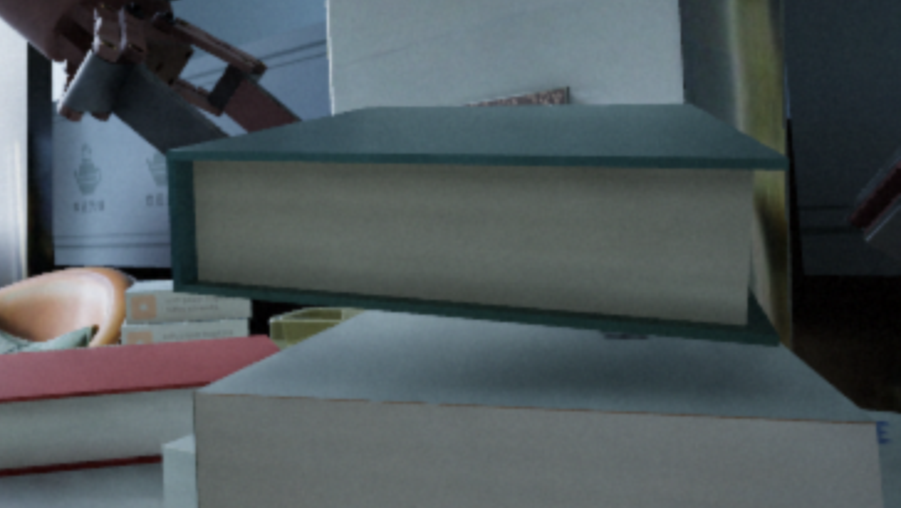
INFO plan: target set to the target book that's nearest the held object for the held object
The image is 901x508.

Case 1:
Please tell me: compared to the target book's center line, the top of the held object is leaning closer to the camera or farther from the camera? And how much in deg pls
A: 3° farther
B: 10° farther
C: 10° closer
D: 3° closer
C
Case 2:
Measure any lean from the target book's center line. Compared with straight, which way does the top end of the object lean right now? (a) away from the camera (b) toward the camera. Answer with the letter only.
b
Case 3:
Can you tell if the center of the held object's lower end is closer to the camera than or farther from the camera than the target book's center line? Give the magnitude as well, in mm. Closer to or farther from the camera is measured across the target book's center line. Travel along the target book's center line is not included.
Hard to tell from this view: somewhere between 10.0 mm closer and 15.0 mm farther. I'd look again from closer, or from another side.
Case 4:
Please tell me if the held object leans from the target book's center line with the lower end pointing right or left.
Left
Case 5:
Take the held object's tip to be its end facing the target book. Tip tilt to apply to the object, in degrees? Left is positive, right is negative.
-4°
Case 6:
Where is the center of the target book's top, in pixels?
(526, 330)
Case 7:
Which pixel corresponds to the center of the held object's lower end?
(488, 231)
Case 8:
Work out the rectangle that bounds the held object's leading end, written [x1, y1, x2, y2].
[172, 184, 778, 346]
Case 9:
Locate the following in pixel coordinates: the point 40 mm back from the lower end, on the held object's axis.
(488, 126)
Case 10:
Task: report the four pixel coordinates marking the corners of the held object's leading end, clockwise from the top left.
(172, 292), (369, 184), (687, 193), (778, 346)
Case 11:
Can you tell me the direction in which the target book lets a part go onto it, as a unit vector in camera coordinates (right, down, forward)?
[0.05, 1.00, -0.05]
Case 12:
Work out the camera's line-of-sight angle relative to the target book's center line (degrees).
81°
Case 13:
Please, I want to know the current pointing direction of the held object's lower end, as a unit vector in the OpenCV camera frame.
[0.03, 0.99, 0.14]
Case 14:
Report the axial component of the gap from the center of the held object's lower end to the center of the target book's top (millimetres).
36.7 mm
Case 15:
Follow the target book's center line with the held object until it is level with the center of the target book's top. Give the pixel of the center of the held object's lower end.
(494, 329)
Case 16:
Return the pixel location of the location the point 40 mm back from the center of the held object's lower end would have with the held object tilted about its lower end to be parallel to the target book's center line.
(481, 127)
